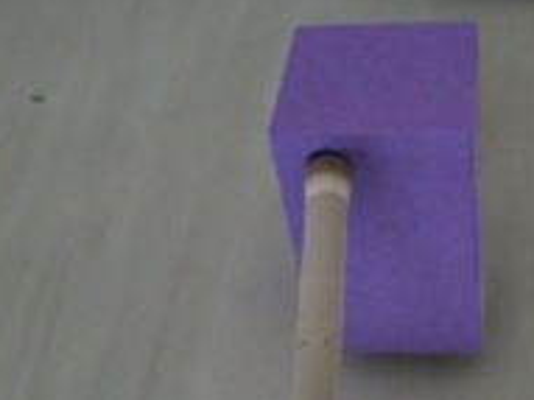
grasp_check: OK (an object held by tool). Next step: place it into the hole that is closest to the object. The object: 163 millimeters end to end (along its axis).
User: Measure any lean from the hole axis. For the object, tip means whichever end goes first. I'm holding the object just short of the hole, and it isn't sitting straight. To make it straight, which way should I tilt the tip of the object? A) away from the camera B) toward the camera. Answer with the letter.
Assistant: A

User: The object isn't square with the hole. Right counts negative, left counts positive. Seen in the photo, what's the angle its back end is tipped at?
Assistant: -4.9°

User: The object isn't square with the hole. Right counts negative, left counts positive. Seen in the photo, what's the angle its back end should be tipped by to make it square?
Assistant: 4.9°

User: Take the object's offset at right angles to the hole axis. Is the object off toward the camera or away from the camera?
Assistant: toward the camera

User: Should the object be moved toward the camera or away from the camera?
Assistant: away from the camera
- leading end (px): (330, 161)
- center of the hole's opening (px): (330, 164)
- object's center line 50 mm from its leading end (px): (318, 349)
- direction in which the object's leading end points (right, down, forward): [0.02, -0.80, 0.60]
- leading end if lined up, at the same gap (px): (326, 183)
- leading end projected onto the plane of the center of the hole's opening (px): (333, 143)
